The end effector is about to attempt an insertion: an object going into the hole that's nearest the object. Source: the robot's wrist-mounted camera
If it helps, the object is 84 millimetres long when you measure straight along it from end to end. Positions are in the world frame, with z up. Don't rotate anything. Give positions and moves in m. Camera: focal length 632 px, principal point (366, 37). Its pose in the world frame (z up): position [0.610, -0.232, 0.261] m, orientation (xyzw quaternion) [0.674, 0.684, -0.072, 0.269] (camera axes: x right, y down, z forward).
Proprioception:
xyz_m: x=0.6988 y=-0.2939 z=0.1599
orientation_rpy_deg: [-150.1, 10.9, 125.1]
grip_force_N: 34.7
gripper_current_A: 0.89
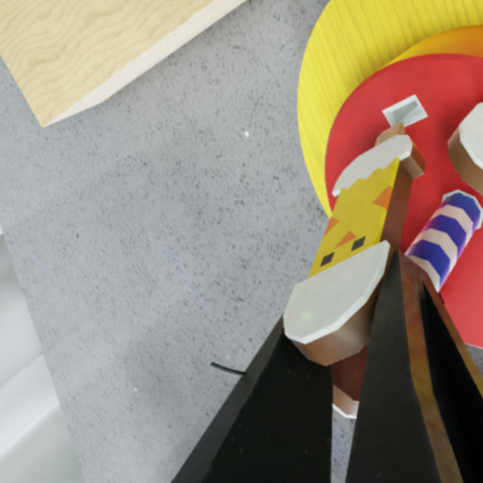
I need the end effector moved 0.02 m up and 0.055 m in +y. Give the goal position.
x=0.6988 y=-0.2389 z=0.1799
